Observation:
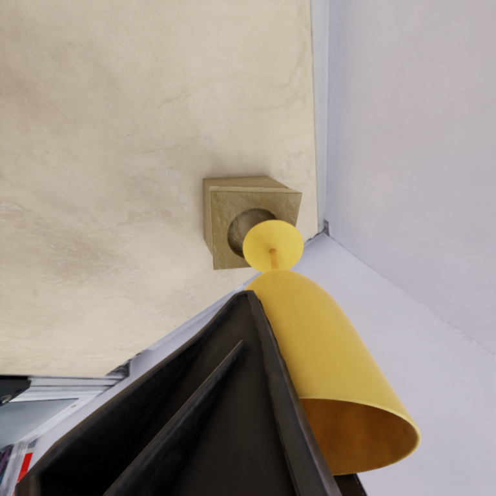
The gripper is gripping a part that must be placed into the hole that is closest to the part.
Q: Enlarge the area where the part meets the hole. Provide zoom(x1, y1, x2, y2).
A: zoom(180, 150, 440, 410)
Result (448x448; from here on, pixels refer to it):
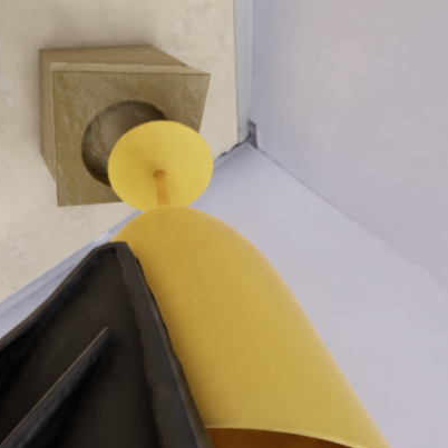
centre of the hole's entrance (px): [128, 147]
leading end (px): [159, 169]
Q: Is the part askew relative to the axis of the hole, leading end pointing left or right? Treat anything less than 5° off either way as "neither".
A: right
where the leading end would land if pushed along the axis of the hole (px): [144, 148]
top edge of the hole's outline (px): [129, 100]
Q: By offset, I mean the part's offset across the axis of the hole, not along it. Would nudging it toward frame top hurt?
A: No
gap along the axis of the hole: 39 mm
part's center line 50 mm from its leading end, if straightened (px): [188, 208]
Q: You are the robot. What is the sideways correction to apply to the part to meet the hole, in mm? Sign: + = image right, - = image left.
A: -14 mm
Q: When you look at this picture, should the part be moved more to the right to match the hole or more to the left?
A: left
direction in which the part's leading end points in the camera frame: [0.06, -0.48, 0.88]
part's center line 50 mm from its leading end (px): [165, 210]
